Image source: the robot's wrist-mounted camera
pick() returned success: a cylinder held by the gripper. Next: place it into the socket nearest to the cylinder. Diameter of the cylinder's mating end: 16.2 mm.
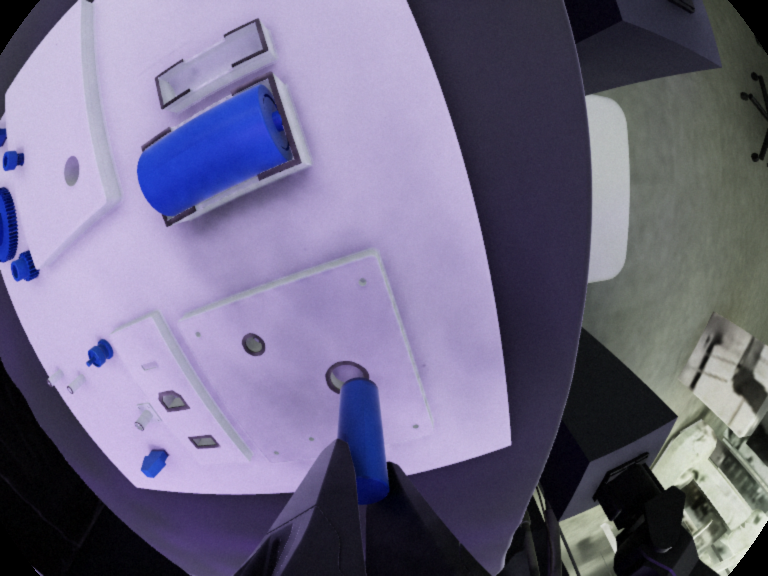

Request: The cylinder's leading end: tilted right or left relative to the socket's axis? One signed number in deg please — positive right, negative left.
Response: -2
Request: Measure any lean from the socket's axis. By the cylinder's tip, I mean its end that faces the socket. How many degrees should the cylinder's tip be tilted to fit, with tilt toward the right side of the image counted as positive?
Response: 2°
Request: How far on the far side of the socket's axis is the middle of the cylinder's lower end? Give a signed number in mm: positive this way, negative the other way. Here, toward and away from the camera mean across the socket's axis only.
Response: -11.1
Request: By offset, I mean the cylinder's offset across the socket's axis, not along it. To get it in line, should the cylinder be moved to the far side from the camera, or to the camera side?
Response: To the far side from the camera, 11.1 mm.
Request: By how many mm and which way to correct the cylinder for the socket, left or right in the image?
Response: 5.9 mm left
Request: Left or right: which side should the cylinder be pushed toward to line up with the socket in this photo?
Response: left
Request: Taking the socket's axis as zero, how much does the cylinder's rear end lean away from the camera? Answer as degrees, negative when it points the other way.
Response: -1
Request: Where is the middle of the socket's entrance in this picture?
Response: [347, 378]
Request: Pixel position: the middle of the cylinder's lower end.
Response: [359, 392]
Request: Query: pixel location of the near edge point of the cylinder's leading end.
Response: [360, 376]
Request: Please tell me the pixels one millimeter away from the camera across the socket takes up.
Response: 1.6
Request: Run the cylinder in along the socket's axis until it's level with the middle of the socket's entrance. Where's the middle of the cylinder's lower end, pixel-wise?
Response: [361, 361]
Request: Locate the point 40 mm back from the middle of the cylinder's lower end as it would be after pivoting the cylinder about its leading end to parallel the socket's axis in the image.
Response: [356, 469]
